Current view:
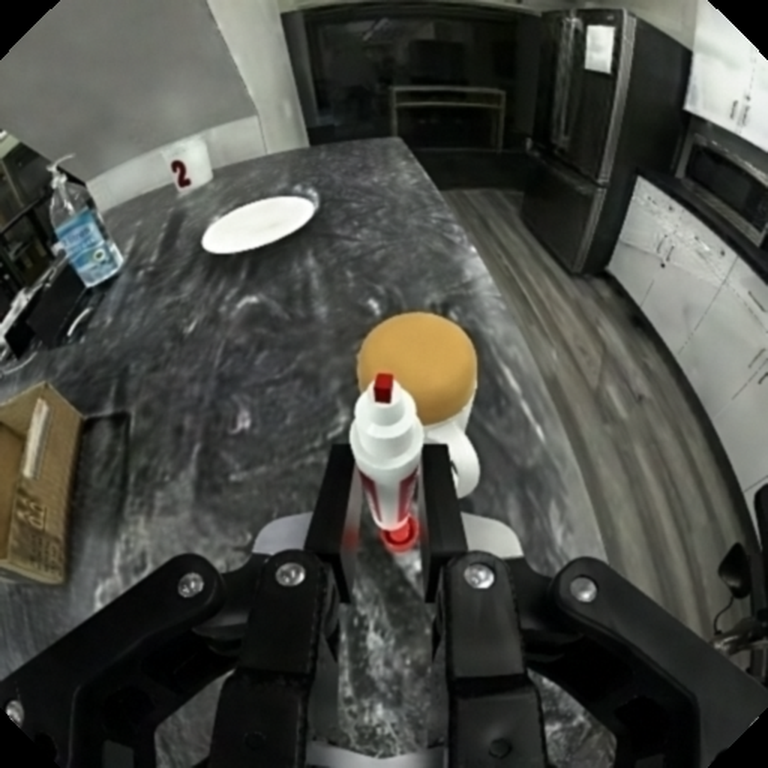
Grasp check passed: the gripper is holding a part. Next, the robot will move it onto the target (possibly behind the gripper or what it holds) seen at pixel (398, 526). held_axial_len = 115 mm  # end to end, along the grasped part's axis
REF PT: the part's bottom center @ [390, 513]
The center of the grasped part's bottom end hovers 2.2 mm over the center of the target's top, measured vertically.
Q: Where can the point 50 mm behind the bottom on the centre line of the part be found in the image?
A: [389, 484]
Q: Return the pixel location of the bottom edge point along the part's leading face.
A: [391, 530]
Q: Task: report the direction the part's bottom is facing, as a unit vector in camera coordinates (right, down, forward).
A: [0.03, 0.54, 0.84]
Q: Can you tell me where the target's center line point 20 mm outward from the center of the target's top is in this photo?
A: [397, 516]
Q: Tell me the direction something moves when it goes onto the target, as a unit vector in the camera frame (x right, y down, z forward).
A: [0.06, 0.60, 0.80]
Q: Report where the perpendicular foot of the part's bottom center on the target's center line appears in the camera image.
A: [398, 525]
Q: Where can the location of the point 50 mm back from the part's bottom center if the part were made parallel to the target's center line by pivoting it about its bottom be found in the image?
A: [384, 474]
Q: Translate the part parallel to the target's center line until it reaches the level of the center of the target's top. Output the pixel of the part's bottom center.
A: [391, 514]
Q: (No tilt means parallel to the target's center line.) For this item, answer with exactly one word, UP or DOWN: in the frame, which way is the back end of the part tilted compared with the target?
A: DOWN
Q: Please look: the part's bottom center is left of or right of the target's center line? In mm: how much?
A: left, 3.5 mm
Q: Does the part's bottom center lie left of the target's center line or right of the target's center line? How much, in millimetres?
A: left, 3.5 mm
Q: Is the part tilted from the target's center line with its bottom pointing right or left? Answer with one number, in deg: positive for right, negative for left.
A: -2
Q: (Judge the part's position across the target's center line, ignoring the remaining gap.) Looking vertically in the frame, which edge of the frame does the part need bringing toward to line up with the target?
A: The bottom edge
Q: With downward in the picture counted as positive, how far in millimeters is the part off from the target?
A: -6.3 mm
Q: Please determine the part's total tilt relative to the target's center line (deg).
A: 5°
